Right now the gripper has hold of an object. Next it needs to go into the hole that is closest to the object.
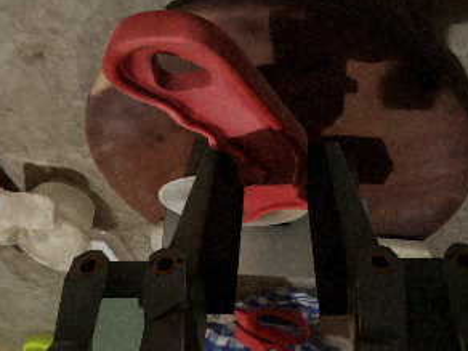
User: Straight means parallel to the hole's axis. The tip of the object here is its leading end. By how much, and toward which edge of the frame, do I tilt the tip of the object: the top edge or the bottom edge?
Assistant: 15° toward the top edge
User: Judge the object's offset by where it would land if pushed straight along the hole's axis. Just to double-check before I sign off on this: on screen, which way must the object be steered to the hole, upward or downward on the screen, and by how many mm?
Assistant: Upward, 2 mm
